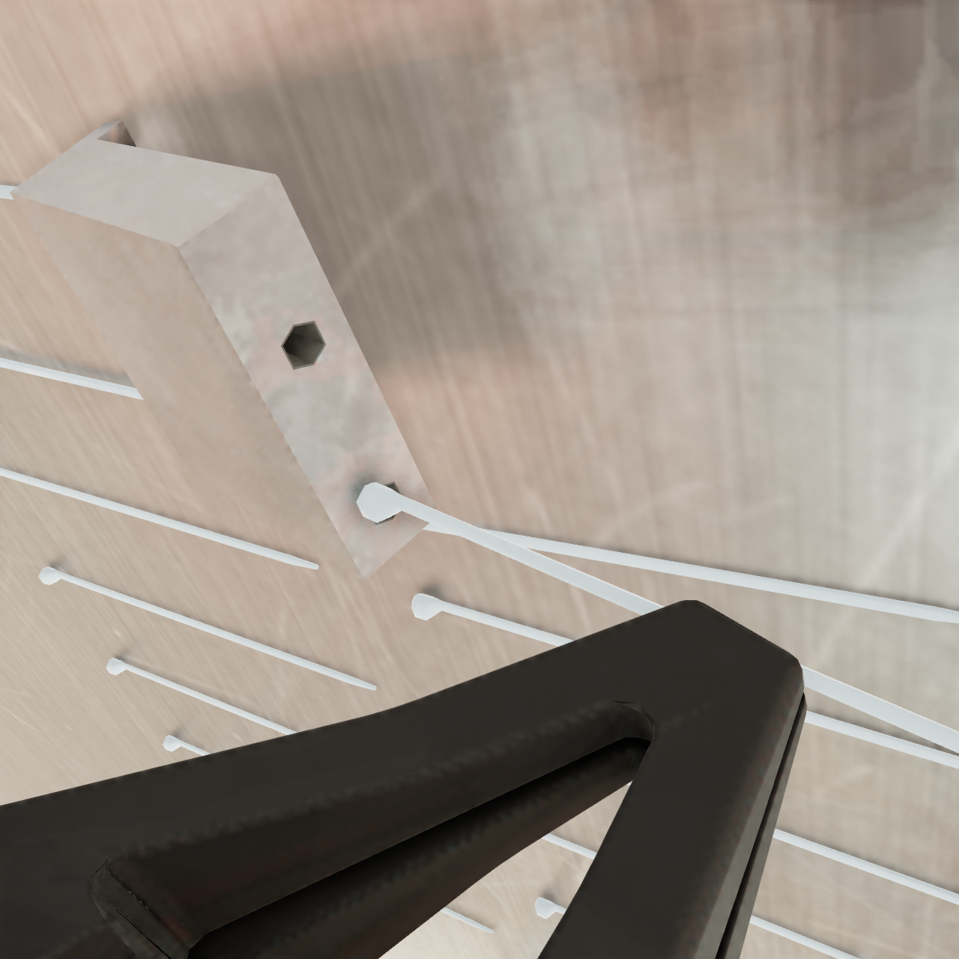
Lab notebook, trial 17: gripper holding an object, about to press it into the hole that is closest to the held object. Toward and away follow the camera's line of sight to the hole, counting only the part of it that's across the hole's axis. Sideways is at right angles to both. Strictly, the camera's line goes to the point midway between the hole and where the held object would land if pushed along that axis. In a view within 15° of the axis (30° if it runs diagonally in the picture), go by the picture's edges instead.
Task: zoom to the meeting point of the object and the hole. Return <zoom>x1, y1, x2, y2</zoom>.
<zoom>240, 340, 550, 650</zoom>
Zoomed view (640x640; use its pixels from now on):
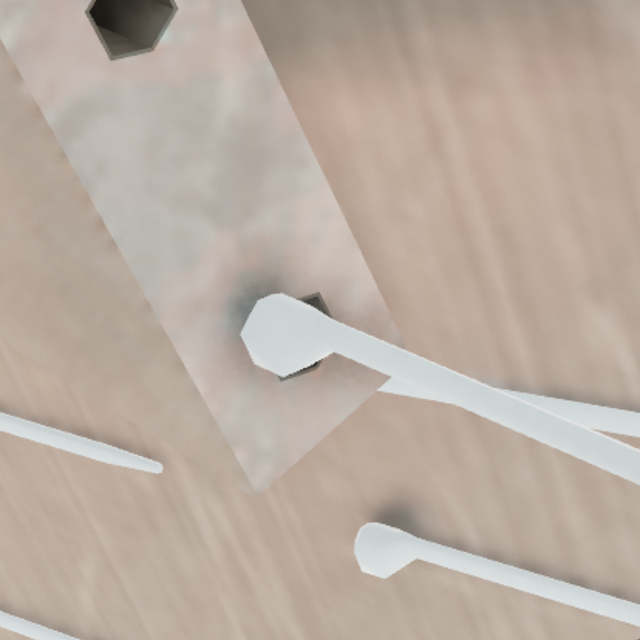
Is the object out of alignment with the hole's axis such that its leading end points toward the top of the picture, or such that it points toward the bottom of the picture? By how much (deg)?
3° down
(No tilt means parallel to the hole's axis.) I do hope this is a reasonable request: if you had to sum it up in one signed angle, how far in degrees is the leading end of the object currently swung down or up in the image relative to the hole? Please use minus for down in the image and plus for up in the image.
-3°
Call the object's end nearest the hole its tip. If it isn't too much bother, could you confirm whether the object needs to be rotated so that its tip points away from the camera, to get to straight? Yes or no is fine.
Yes
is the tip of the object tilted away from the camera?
no
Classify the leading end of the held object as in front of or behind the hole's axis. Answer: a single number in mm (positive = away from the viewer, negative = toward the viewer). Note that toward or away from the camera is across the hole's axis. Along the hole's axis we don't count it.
-4.4
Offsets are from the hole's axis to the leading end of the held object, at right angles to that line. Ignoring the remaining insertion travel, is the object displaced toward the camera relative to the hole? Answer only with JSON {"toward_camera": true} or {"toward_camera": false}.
{"toward_camera": true}
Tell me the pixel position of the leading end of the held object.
(255, 322)
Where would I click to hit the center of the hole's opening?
(300, 336)
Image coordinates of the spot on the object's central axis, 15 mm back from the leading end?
(428, 398)
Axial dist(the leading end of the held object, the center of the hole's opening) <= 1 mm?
yes
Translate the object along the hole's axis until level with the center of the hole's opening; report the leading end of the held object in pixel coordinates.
(249, 320)
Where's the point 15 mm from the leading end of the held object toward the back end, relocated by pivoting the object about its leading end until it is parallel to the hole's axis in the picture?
(404, 401)
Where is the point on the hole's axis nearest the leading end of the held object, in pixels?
(305, 339)
